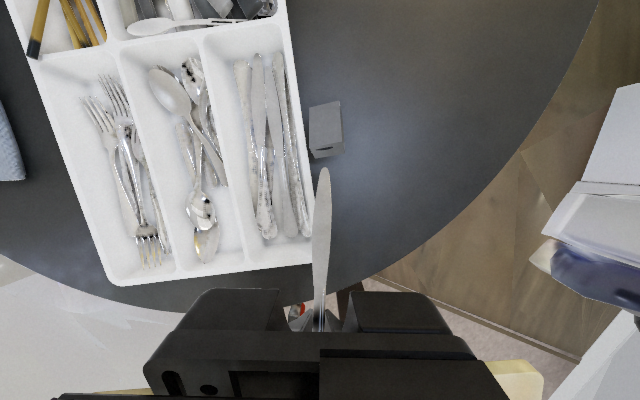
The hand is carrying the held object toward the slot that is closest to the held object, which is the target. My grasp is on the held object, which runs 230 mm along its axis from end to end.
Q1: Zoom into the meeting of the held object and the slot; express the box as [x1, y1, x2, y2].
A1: [270, 120, 370, 220]
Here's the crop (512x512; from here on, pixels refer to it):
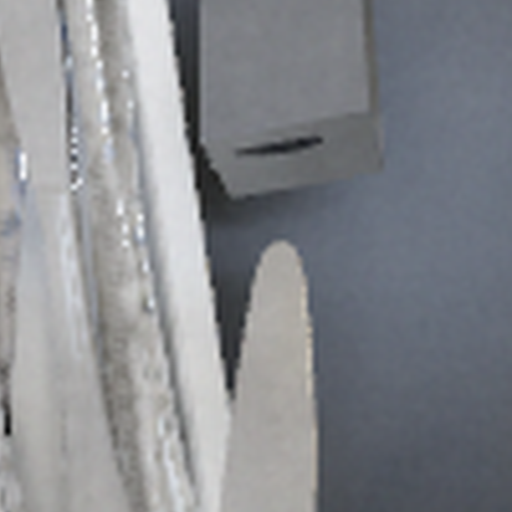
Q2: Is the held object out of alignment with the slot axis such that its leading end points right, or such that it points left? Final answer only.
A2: Right
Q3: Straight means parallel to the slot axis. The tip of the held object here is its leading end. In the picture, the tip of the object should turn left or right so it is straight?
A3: left
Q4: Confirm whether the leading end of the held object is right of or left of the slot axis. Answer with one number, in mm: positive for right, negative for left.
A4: -0.2
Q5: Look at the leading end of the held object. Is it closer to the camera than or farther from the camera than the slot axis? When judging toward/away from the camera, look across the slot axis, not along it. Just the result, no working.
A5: Farther
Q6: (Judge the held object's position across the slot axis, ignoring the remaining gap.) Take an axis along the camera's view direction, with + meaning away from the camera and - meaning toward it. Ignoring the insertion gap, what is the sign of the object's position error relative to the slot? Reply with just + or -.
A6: +
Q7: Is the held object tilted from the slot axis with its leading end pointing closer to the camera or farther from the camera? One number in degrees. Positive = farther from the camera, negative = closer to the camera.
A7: 0
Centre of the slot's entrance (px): [278, 148]
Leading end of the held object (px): [280, 242]
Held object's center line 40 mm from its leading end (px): [273, 427]
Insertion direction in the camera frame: [-0.02, -0.93, 0.37]
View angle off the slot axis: 53°
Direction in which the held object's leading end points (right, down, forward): [0.04, -0.93, 0.37]
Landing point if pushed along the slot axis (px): [277, 165]
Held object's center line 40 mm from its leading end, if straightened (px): [285, 427]
